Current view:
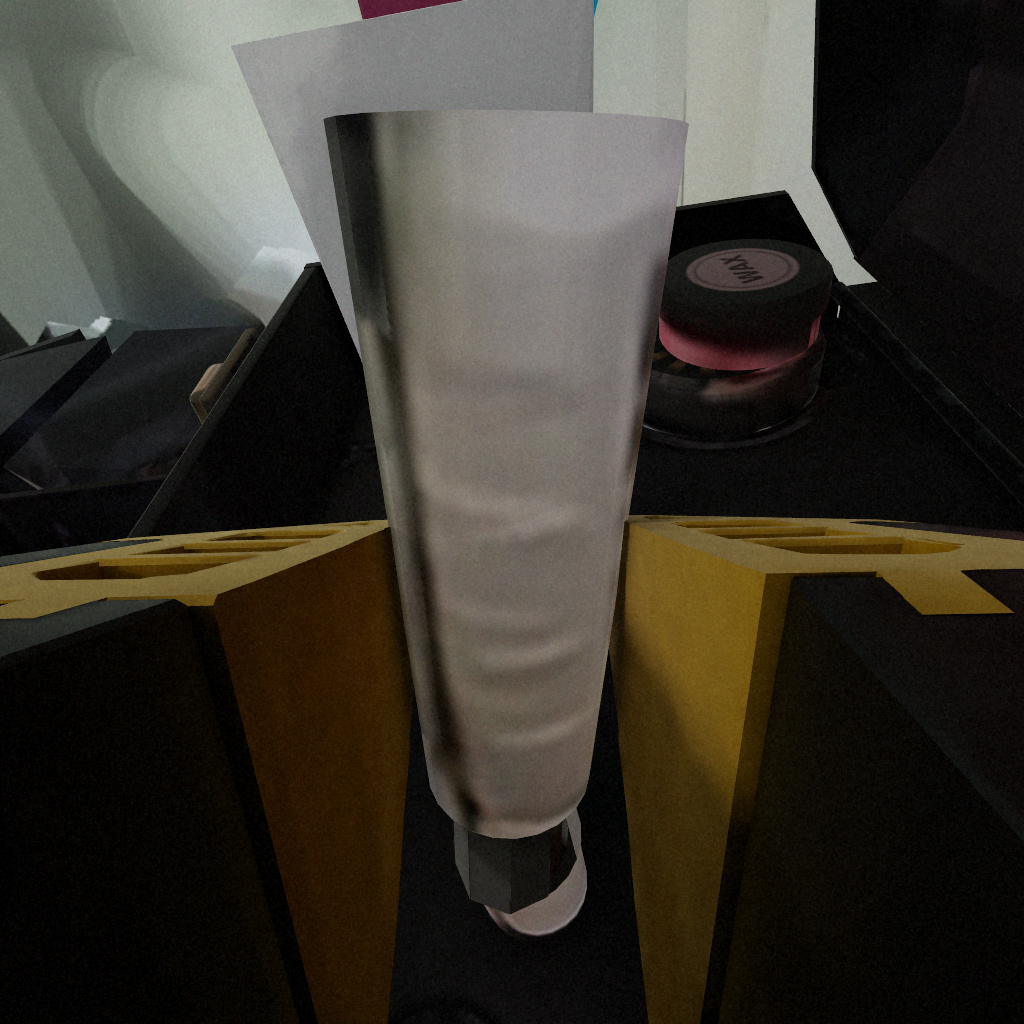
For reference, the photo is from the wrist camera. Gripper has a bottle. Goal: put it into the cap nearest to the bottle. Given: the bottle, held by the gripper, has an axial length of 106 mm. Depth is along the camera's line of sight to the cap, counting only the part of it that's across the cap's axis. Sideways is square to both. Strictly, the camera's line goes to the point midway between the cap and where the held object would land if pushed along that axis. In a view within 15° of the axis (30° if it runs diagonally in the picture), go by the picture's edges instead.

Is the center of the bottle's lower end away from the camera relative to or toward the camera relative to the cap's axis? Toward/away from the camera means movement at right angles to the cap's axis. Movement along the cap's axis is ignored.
Toward
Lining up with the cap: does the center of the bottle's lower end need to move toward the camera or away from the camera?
Away
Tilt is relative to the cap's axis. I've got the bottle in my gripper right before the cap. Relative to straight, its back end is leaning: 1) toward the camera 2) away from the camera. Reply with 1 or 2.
2
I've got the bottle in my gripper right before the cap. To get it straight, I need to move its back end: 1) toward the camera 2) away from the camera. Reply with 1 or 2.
1
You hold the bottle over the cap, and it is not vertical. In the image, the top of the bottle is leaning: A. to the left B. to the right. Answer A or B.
B
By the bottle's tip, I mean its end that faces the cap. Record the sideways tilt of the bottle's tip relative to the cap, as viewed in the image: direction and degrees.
Left, 13°
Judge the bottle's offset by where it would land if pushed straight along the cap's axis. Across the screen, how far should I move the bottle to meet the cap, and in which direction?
3.1 mm to the right
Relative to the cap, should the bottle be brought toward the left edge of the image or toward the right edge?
It should be brought toward the right edge.
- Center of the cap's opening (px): (516, 833)
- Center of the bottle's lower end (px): (507, 861)
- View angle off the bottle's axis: 33°
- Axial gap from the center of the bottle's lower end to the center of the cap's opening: 6.5 mm
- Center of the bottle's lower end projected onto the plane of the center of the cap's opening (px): (513, 876)
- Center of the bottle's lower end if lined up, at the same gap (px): (511, 817)
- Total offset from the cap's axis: 7.2 mm
